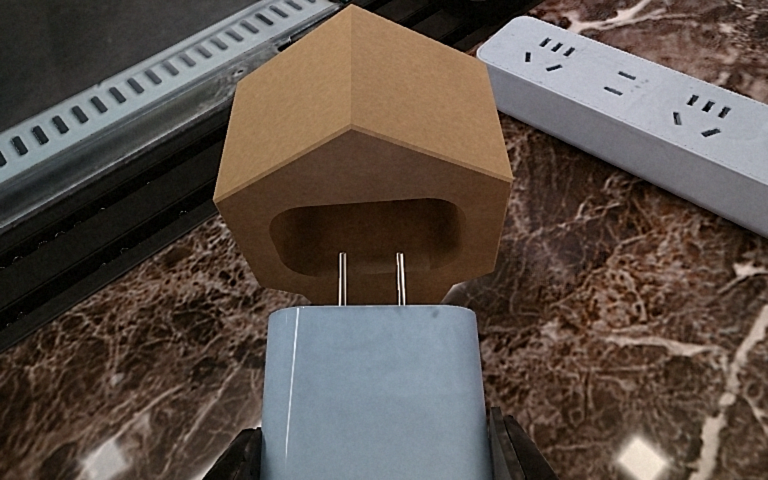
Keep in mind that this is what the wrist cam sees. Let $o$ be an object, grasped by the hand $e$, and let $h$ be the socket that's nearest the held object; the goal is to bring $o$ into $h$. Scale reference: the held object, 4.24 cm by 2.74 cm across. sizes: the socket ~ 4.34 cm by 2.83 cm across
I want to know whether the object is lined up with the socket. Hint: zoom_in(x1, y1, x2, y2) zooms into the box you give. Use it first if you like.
zoom_in(120, 30, 570, 480)
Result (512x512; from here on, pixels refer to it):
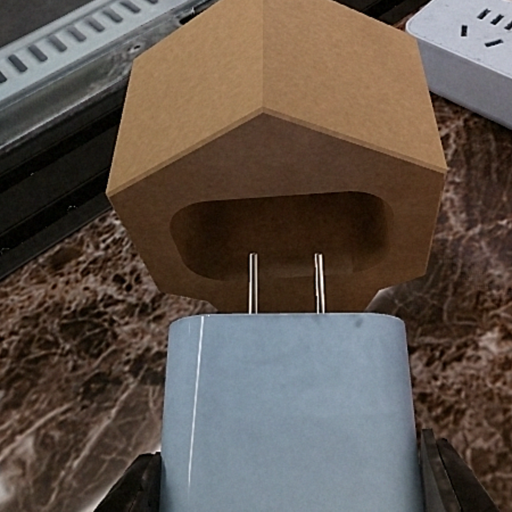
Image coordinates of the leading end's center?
(285, 255)
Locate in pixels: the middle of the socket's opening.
(283, 240)
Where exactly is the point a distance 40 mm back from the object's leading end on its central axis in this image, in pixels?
(289, 470)
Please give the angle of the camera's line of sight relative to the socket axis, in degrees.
55°
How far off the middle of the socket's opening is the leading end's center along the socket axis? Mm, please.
2.5 mm
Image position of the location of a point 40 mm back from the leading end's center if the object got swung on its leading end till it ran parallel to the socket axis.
(290, 464)
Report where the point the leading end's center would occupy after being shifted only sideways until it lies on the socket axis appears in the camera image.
(284, 251)
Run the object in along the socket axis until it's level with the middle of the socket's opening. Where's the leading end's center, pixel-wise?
(285, 245)
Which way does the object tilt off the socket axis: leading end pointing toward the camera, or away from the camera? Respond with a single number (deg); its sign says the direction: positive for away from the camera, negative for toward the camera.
-11
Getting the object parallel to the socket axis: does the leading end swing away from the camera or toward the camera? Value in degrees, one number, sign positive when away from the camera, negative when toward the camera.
+11
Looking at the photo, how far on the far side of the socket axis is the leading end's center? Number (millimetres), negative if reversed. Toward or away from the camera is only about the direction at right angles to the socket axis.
+1.6
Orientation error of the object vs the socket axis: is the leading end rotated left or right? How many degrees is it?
0°
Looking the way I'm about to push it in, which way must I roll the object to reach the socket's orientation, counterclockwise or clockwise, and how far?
Counterclockwise, 8°.
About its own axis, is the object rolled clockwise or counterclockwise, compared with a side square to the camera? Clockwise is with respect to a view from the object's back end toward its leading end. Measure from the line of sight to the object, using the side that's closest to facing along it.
clockwise
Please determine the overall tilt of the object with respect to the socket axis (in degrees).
11°
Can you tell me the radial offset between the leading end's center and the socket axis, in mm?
1.6 mm
